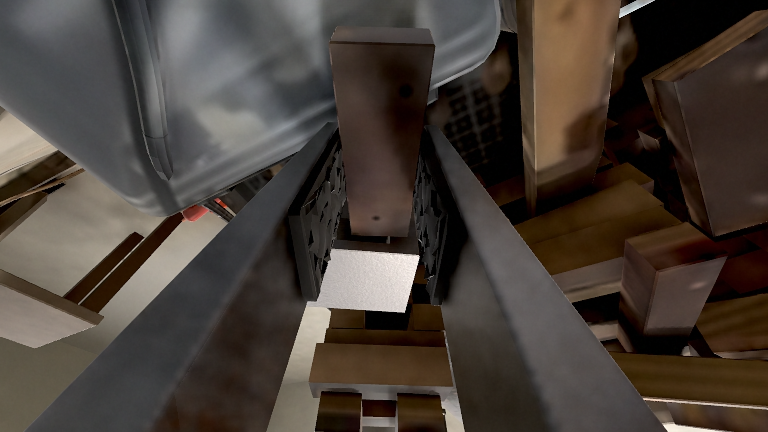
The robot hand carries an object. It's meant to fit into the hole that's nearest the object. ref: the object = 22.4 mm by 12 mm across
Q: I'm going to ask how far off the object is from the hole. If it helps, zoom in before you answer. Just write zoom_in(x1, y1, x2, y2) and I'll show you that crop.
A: zoom_in(170, 0, 540, 370)
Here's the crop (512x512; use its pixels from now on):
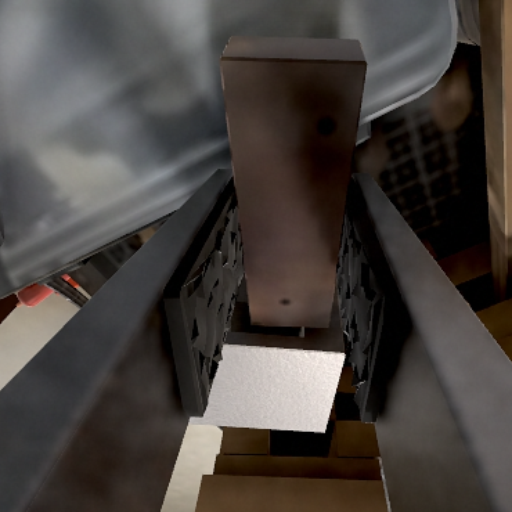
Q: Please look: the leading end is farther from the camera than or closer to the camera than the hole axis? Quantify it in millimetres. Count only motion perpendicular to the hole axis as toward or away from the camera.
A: Farther, 0.8 mm
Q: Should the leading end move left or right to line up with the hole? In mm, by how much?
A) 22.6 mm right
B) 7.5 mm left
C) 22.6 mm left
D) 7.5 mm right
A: B
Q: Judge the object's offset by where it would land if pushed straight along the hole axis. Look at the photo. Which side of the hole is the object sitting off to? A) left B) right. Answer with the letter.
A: B
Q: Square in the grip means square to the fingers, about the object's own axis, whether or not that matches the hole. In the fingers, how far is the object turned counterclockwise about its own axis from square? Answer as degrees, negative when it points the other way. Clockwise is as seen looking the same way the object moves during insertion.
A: 0
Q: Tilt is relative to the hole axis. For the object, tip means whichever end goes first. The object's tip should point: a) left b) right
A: a
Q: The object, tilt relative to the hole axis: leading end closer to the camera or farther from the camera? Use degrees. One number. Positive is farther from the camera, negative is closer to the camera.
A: 9
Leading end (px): (290, 311)
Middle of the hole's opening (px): (265, 318)
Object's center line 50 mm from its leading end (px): (292, 149)
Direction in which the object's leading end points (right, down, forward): [-0.02, 0.66, 0.75]
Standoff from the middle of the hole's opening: 3.0 mm
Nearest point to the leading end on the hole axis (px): (265, 310)
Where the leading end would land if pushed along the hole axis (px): (289, 318)
